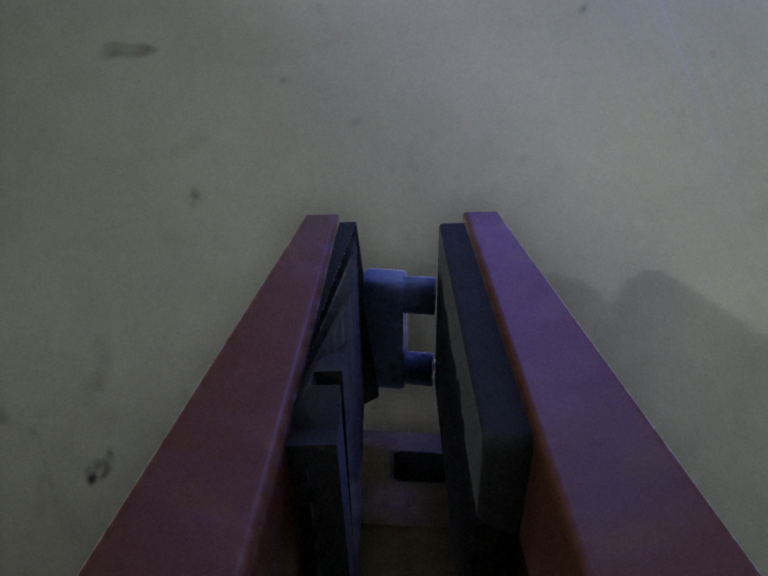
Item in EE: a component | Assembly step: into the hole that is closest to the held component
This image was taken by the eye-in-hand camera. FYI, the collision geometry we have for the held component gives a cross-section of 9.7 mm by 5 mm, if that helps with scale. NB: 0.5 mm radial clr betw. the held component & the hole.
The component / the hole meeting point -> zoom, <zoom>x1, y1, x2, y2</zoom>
<zoom>160, 150, 560, 550</zoom>
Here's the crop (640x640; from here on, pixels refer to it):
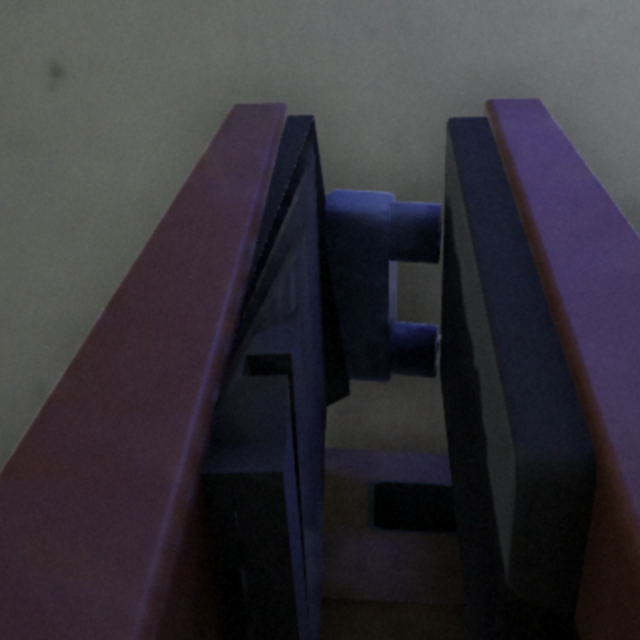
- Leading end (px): [383, 371]
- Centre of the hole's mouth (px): [433, 507]
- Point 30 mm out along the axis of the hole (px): [479, 185]
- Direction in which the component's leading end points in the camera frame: [0.03, 0.84, 0.54]
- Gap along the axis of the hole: 9.0 mm
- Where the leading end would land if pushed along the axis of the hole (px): [375, 451]
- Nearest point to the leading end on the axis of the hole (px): [445, 421]
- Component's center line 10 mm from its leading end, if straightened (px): [394, 272]

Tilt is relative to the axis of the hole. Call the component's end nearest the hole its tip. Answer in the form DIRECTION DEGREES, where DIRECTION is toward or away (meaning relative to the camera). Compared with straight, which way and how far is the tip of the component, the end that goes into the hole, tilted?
away 12

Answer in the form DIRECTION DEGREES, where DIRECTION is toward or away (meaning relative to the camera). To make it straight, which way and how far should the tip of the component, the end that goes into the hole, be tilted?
toward 12

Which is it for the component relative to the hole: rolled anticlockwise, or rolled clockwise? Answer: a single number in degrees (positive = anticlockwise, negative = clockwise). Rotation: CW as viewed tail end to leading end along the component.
-10

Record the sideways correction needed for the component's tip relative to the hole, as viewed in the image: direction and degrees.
Left, 5°

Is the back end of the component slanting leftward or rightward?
It slants leftward.

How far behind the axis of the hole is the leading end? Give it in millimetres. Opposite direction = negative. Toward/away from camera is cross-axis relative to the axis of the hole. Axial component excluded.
+6.4

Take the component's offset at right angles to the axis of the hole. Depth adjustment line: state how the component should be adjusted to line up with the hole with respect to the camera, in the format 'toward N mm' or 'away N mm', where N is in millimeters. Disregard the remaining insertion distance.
toward 6.4 mm

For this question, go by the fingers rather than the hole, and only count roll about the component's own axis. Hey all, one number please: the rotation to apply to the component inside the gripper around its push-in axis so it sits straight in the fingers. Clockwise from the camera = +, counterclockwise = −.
-8°

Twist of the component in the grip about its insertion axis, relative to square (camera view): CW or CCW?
CW

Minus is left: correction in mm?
5.9 mm

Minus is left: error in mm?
-5.9 mm

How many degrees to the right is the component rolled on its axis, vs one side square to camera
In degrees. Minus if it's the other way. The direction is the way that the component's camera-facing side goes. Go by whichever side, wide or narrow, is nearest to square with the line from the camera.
-9
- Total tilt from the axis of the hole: 13 degrees
